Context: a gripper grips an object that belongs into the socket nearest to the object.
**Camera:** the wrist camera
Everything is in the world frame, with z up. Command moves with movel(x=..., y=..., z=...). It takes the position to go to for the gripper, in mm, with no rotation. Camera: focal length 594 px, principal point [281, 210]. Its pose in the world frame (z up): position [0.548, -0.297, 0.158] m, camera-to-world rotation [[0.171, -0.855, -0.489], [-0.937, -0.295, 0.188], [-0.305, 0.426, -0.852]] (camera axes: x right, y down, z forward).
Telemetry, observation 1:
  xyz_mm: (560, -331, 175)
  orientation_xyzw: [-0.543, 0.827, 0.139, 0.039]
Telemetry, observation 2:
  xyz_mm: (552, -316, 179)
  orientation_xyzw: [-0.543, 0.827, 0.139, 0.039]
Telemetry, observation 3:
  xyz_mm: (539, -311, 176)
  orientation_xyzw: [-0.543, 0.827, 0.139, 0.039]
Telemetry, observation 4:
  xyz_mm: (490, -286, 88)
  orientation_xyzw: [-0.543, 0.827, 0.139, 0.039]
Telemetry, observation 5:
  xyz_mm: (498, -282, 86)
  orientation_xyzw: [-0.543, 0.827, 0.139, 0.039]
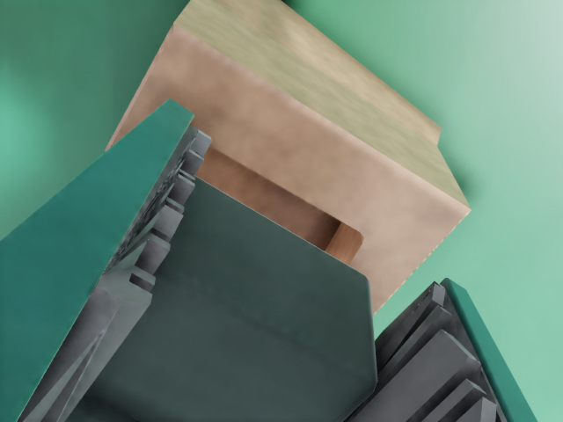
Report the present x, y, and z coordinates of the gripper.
(498, -282, 86)

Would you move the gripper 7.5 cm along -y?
movel(x=498, y=-357, z=86)

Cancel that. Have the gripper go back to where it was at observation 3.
movel(x=539, y=-311, z=176)

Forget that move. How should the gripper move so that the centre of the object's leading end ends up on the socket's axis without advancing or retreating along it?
movel(x=494, y=-283, z=86)

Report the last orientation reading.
[-0.543, 0.827, 0.139, 0.039]
